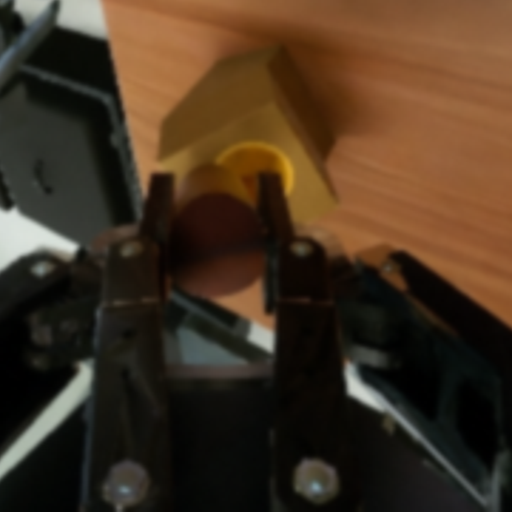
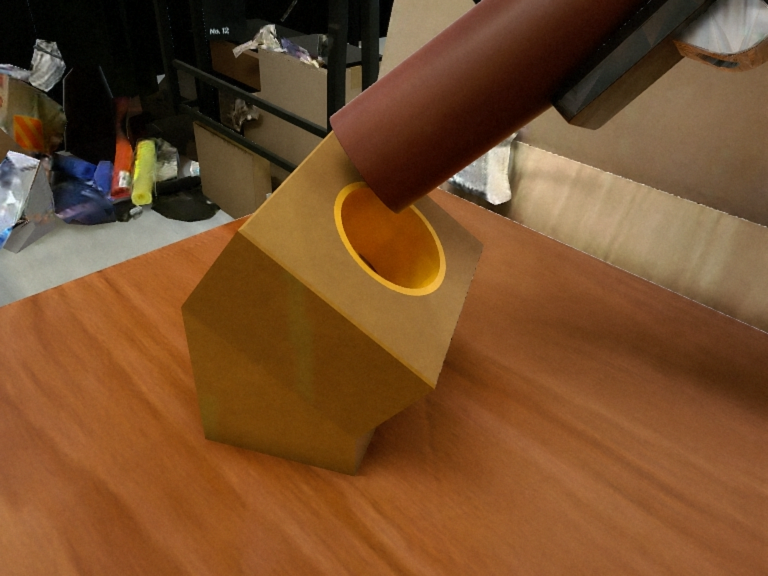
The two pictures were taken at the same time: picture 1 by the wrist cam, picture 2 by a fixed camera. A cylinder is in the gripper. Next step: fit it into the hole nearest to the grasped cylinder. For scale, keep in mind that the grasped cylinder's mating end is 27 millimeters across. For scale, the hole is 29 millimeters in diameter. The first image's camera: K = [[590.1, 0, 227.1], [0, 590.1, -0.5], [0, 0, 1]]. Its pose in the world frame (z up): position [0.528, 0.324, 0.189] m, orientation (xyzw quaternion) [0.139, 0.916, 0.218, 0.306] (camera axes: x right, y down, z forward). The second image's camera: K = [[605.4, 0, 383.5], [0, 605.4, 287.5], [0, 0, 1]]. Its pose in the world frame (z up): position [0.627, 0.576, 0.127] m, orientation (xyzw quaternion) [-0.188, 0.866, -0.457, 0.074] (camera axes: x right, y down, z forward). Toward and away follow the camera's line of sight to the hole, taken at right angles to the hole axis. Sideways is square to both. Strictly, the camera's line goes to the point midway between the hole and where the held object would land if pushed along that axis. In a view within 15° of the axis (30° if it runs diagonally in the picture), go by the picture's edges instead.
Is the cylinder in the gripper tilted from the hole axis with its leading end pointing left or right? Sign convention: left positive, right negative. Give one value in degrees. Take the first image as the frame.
3
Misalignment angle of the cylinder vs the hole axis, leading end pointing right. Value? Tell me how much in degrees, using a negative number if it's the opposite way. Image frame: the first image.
-3
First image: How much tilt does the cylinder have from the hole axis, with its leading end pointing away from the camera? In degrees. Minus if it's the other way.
27
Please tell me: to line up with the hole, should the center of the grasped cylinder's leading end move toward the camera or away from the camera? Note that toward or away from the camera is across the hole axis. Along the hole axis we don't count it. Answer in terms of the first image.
Toward
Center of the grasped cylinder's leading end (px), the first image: [211, 200]
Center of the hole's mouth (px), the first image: [251, 179]
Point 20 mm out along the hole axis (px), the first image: [256, 213]
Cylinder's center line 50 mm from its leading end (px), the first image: [215, 231]
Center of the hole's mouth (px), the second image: [392, 236]
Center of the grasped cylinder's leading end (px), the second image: [365, 166]
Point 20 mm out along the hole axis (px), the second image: [446, 184]
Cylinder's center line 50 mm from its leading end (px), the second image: [553, 28]
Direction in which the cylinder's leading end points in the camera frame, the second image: [-0.81, 0.54, 0.23]
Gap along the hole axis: 7.0 mm
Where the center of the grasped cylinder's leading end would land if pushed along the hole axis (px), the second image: [349, 184]
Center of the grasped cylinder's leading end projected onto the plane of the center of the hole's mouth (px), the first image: [210, 188]
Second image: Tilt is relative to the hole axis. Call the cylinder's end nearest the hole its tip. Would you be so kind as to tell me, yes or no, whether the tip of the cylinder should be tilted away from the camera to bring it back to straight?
Yes
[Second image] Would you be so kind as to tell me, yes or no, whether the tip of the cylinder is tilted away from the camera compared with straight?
No
